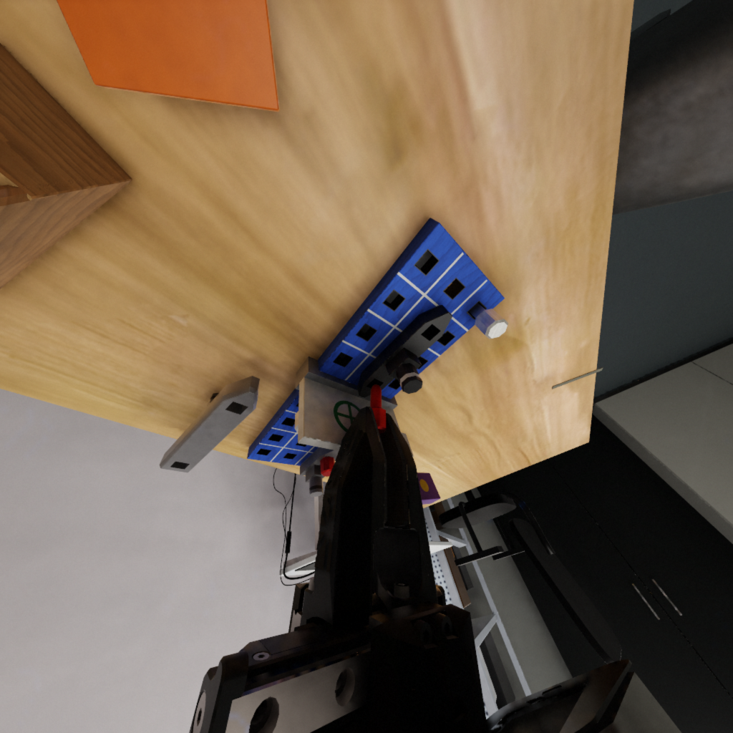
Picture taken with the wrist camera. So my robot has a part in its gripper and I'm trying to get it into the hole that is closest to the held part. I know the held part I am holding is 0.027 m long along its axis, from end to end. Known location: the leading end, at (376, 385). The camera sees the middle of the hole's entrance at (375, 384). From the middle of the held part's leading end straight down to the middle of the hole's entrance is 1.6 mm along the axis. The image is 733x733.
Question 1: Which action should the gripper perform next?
Tilt the part's back end 15° right and 12° closer to the camera, pivoting on its leading end. Then slide it straight in.
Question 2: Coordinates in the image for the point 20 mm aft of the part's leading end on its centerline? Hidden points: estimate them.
(375, 418)
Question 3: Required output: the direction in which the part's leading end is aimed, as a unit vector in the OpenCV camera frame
[0.03, -0.84, 0.54]
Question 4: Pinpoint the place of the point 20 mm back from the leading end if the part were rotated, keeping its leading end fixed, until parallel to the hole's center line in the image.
(384, 413)
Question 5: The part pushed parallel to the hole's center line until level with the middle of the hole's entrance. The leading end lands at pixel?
(375, 383)
